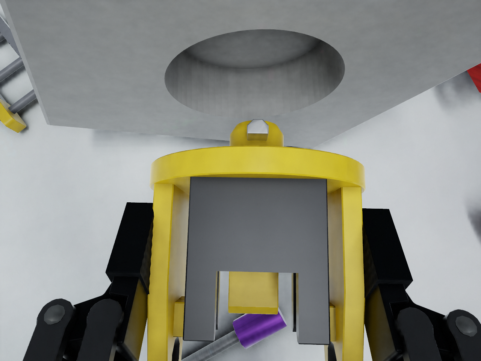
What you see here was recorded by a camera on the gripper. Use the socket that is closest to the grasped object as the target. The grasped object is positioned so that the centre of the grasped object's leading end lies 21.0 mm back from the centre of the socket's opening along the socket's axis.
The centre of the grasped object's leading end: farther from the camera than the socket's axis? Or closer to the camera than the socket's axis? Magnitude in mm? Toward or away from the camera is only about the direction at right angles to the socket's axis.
14 mm closer
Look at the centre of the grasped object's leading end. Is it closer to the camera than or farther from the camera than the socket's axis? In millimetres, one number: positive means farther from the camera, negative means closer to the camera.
-14
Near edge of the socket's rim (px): [251, 29]
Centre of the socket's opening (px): [254, 84]
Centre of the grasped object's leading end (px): [256, 126]
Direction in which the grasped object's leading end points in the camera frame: [0.02, -0.99, 0.17]
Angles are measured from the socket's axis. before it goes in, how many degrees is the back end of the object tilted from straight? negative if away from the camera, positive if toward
-2°
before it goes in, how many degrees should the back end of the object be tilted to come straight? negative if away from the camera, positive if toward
+2°
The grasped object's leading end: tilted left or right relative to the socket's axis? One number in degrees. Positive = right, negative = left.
4
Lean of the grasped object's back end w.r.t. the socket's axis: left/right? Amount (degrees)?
4° left
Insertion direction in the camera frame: [-0.04, -0.98, 0.20]
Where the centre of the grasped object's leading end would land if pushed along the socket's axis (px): [253, 63]
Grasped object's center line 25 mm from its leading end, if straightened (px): [261, 209]
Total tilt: 4°
